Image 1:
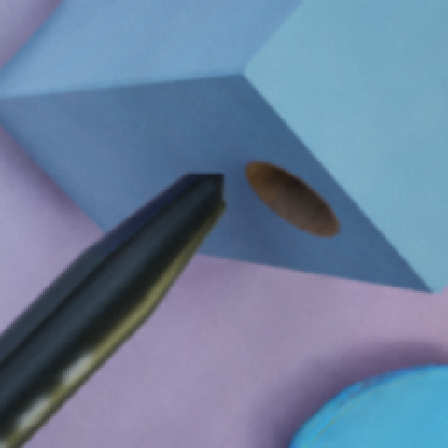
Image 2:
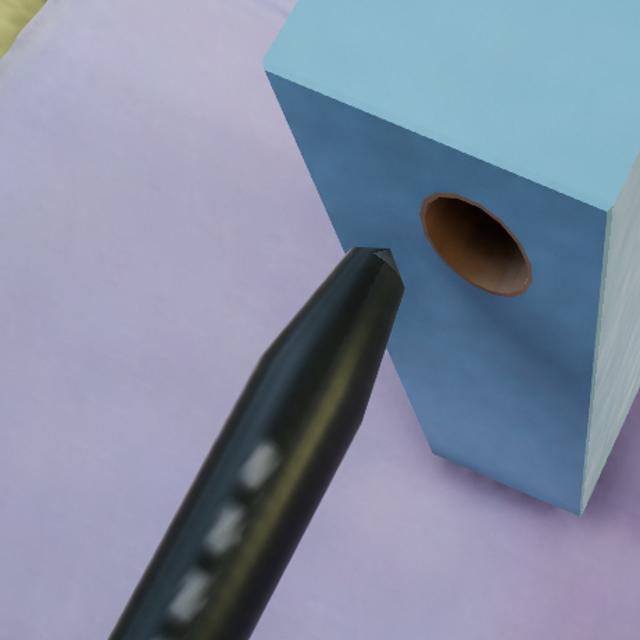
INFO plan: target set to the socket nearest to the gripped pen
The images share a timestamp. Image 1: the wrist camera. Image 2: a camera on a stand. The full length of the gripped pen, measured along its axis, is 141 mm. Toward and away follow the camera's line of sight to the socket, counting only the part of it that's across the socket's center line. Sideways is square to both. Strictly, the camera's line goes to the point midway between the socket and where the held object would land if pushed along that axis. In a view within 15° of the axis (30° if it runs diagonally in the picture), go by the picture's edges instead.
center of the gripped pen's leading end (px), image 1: (223, 173)
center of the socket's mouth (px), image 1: (291, 199)
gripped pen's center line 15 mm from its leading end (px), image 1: (126, 272)
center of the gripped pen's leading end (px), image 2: (389, 248)
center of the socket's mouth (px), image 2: (476, 248)
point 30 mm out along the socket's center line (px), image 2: (346, 503)
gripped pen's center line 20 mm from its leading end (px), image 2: (299, 417)
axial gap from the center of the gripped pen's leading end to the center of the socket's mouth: 3.6 mm
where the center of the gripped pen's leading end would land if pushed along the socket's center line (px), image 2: (405, 219)
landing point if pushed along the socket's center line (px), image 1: (245, 148)

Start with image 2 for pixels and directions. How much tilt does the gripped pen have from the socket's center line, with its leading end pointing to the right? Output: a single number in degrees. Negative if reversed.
0

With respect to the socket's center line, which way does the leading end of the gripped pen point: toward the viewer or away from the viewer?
toward

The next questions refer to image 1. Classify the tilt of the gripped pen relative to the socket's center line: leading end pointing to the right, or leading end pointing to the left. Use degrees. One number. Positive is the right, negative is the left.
3

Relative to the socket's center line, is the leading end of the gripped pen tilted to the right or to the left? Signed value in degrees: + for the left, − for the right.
-3
